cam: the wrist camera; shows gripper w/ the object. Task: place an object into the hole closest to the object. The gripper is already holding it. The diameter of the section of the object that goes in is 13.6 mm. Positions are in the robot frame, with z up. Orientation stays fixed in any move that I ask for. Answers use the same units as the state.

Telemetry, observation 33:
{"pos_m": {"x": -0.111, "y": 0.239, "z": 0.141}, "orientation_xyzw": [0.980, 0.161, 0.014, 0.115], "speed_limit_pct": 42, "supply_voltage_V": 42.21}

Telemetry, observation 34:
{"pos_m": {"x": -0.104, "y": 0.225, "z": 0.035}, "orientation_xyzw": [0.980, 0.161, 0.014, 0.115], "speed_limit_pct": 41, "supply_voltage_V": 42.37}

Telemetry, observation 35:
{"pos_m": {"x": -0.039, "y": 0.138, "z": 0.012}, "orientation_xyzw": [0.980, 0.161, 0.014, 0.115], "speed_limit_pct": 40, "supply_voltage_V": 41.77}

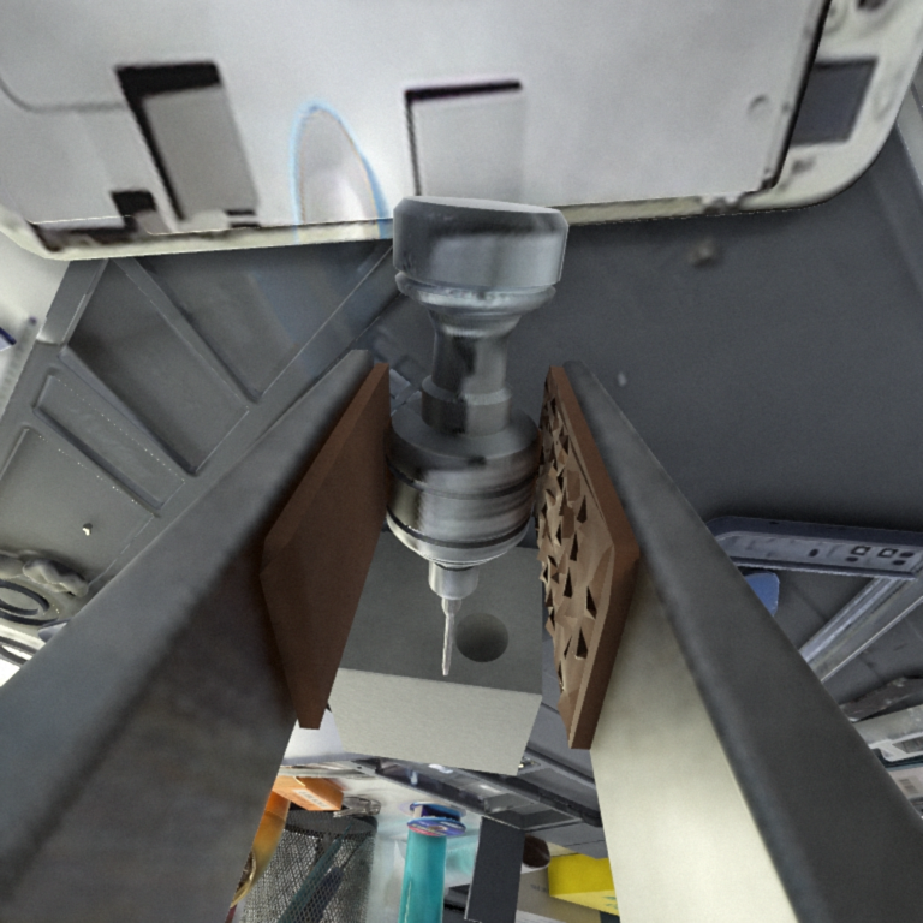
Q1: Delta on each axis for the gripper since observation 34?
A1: {"x": 0.065, "y": -0.087, "z": -0.023}
